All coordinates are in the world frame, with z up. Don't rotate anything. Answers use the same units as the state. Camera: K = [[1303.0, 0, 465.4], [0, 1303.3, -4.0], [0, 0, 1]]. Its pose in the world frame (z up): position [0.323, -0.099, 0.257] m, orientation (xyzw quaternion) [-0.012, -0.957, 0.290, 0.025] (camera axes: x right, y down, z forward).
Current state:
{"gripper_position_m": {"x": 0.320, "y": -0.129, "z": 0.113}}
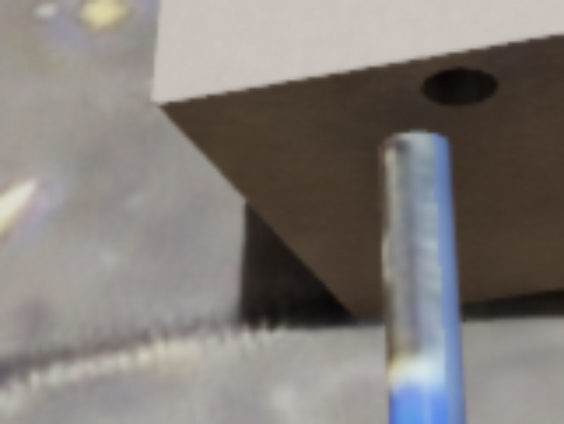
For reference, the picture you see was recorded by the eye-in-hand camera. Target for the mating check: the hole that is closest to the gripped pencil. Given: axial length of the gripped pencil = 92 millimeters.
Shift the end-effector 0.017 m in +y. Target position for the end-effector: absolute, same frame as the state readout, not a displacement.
{"x": 0.320, "y": -0.112, "z": 0.113}
